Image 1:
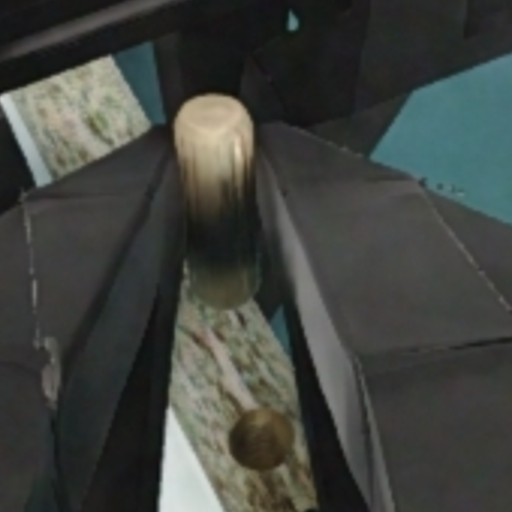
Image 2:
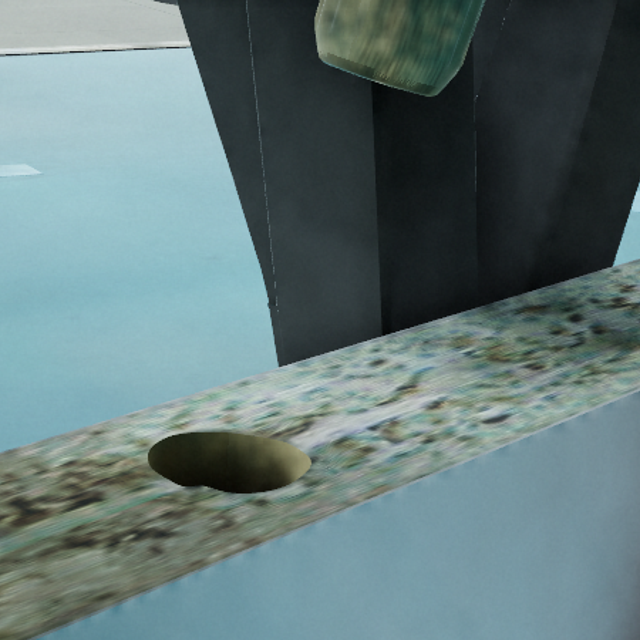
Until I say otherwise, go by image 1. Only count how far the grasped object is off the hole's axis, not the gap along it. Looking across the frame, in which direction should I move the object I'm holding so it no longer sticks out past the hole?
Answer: To the right.

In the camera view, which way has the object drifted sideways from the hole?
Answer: To the left

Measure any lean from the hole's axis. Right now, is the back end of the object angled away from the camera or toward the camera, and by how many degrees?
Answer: Away from the camera, 14 degrees

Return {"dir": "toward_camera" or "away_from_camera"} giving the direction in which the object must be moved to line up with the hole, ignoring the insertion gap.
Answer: {"dir": "toward_camera"}

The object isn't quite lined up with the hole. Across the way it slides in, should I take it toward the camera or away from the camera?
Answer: toward

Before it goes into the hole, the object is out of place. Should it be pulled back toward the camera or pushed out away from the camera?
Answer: Pulled back
